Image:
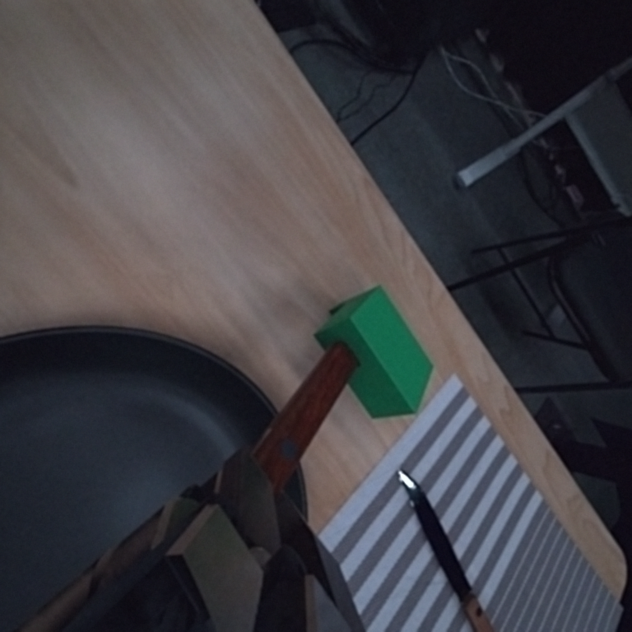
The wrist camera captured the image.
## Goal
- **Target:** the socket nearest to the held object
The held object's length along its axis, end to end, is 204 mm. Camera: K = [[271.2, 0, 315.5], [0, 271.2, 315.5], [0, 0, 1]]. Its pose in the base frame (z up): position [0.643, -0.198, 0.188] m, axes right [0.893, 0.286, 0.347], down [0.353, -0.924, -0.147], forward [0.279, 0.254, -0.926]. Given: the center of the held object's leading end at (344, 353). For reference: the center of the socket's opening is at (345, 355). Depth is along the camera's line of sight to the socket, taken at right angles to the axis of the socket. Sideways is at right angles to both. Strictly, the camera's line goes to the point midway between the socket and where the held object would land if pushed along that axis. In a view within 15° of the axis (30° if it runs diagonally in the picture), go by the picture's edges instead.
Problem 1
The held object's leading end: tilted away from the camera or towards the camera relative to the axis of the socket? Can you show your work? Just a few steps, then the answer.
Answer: If it were straight, the held object would be seen about 46° from end-on
It's seen about 41° from end-on
Its rear end leans 46 - 41 = 5° towards the camera, so its leading end points away from the camera
=> Away

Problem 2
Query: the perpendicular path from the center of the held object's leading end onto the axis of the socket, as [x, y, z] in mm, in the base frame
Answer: [0.9, -1.3, -1.3]

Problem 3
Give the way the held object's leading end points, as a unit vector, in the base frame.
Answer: [0.47, 0.73, -0.50]

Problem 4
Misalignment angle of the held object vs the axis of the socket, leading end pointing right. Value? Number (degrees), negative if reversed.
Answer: -3

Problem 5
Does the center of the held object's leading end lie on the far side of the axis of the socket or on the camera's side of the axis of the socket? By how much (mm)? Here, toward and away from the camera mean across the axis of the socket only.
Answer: Camera's side, 1.9 mm

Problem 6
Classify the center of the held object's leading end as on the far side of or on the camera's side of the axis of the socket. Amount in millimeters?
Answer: Camera's side, 1.9 mm

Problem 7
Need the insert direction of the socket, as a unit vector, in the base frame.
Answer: [0.50, 0.76, -0.42]
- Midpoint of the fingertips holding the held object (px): (253, 465)
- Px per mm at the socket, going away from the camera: 1.3
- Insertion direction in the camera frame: [0.52, -0.46, 0.72]
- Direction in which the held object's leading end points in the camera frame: [0.45, -0.44, 0.78]
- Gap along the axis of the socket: 1.3 mm
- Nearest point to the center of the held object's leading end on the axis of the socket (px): (343, 356)
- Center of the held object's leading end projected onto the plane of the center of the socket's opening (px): (345, 352)
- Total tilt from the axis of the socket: 6 degrees
